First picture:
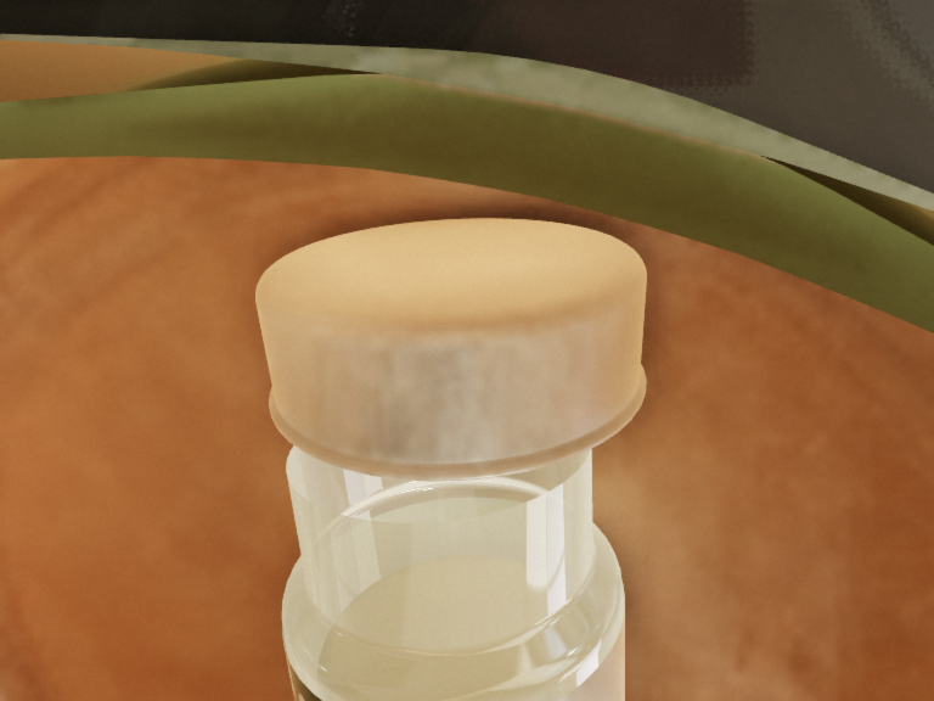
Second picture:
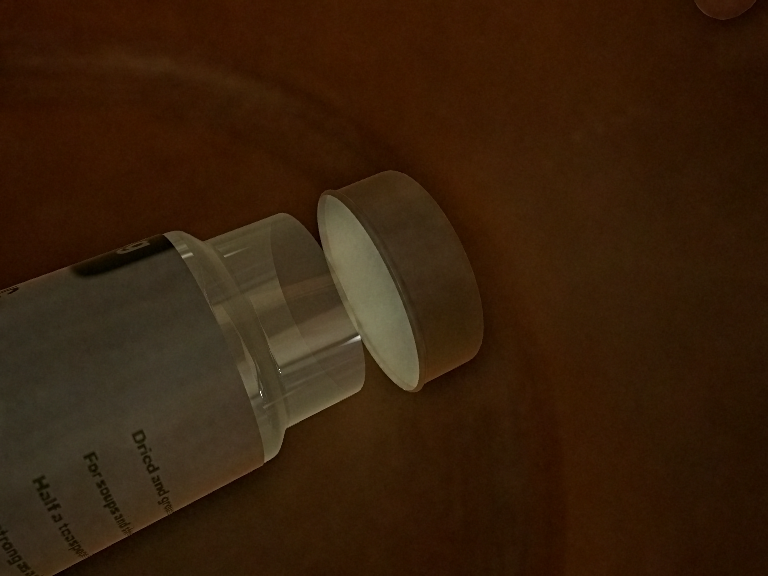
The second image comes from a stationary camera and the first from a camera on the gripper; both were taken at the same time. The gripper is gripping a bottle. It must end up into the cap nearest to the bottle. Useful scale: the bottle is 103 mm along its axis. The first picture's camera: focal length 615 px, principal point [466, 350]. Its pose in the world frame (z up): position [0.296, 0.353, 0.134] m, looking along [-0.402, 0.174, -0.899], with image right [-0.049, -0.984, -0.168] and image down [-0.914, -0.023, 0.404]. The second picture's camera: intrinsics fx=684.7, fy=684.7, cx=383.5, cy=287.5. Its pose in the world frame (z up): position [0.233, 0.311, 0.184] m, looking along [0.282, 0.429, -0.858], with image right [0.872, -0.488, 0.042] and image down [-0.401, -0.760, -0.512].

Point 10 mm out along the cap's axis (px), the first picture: [462, 450]
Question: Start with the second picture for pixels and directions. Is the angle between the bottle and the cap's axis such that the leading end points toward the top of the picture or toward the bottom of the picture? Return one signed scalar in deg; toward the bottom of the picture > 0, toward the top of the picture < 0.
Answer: 1
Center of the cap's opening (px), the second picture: [366, 293]
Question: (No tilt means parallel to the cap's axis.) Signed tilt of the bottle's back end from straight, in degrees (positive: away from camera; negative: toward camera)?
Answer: -6°
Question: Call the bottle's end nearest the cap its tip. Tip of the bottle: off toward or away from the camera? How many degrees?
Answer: Away, 6°
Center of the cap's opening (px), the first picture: [457, 374]
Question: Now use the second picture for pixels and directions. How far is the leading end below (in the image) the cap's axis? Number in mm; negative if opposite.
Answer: -2.1
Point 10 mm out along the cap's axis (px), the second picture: [317, 315]
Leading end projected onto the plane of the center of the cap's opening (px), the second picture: [358, 284]
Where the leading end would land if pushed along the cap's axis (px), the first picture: [434, 369]
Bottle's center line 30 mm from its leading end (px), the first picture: [458, 641]
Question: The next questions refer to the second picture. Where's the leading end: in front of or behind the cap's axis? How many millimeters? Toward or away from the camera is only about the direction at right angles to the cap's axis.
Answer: Behind, 2.4 mm
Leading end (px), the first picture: [439, 438]
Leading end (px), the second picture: [314, 304]
